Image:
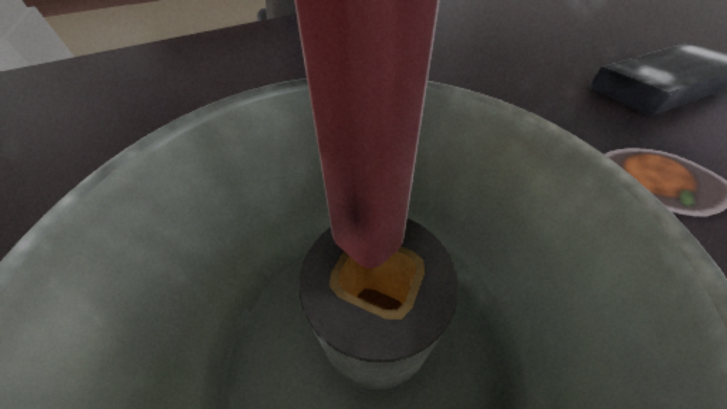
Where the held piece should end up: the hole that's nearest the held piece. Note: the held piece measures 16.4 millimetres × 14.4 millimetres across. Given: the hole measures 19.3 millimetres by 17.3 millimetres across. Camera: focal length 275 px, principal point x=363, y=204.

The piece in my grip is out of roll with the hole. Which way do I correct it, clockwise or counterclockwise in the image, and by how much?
Counterclockwise, by 20°.
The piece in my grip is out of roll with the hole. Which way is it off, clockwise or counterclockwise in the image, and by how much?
Clockwise, by 20°.
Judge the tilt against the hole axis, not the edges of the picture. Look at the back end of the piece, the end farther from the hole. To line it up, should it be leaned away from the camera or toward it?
Toward it
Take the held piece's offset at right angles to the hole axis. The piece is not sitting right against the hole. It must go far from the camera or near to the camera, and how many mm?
Near to the camera, by 5.1 mm.
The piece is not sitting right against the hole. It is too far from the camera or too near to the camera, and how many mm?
Too far from the camera, by 5.1 mm.
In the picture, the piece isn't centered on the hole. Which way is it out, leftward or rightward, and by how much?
Leftward, 2.7 mm
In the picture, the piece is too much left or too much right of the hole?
Too much left
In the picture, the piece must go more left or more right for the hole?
More right
